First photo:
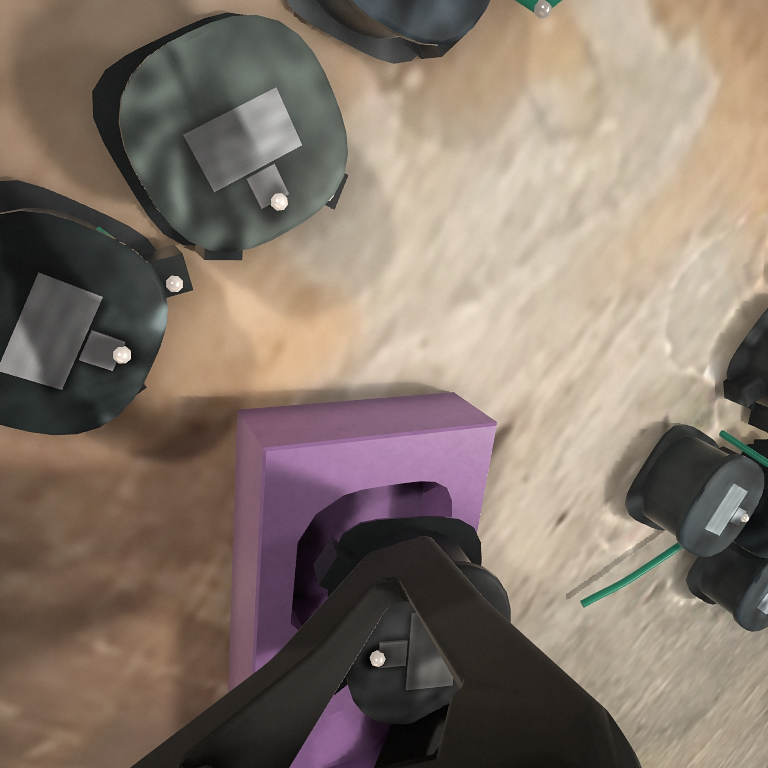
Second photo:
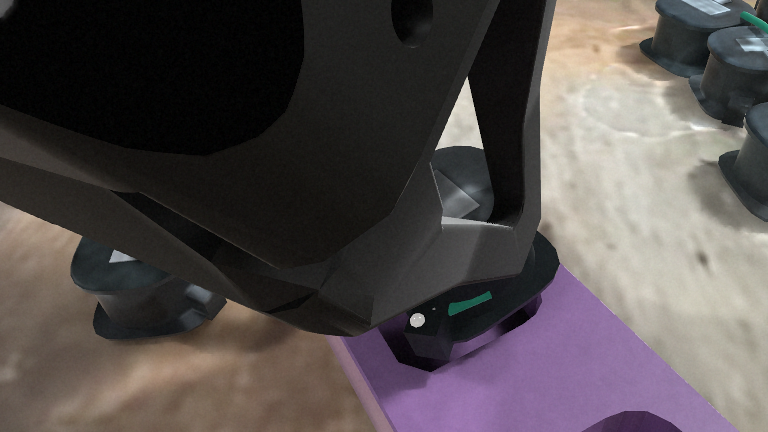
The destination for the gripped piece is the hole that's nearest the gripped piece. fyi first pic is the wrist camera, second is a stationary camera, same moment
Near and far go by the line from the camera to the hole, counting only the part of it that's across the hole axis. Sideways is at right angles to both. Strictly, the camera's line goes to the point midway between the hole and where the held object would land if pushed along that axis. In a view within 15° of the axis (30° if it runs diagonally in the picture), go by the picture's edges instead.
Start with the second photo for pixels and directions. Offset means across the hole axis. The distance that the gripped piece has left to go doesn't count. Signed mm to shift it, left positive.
4 mm
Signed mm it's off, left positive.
-4 mm
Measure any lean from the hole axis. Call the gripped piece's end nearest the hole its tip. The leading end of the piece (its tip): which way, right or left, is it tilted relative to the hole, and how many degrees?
Right, 15.6°
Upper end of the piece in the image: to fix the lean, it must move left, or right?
right
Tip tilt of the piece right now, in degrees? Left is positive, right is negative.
-15.6°
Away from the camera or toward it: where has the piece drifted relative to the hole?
Toward it
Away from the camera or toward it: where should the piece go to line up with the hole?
Away from it
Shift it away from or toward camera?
Away
